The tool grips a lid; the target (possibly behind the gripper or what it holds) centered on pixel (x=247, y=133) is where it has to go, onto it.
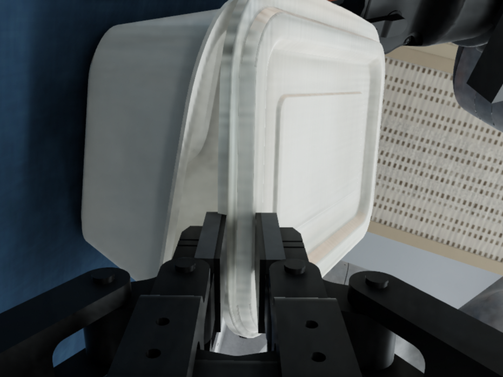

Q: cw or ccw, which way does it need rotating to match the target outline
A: ccw
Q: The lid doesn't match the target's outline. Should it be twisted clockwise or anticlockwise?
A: anticlockwise
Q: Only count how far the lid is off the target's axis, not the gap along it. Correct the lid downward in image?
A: Yes
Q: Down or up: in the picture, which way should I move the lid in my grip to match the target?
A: down
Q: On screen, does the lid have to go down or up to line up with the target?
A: Down
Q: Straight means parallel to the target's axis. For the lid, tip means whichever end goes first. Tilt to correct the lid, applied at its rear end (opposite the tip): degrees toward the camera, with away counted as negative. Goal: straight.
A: -17°
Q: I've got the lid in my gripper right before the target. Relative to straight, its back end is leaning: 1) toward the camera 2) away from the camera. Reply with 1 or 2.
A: 1
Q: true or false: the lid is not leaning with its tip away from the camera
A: false
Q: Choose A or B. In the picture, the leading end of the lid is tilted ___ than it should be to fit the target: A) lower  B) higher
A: A
